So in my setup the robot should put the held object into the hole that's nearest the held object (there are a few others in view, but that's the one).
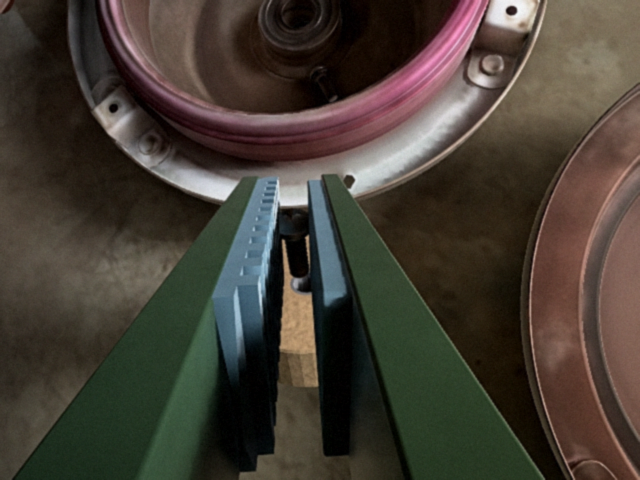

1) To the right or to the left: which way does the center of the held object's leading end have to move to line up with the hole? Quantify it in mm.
right, 1.6 mm
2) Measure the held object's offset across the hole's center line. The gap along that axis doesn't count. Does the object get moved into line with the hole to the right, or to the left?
right
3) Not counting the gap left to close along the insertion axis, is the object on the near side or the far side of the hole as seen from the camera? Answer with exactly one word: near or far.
near
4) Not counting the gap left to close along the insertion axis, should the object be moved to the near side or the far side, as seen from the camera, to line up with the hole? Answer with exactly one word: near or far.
far
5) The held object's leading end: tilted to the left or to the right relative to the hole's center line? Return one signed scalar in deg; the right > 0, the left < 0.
1
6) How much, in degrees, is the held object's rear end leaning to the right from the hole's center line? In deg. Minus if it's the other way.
-1
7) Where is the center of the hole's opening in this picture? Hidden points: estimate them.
(307, 282)
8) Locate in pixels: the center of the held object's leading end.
(299, 272)
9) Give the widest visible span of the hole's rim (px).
29 px
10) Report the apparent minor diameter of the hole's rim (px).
20 px
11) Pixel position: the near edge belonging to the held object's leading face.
(300, 279)
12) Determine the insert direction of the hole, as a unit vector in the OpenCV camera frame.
[0.06, 0.80, 0.60]
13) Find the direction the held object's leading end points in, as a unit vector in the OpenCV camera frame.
[0.08, 0.80, 0.60]
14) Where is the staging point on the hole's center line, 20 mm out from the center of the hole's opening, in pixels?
(300, 220)
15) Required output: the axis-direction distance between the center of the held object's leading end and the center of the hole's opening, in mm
11.0 mm
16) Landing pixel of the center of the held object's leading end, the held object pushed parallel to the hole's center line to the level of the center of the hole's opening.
(304, 305)
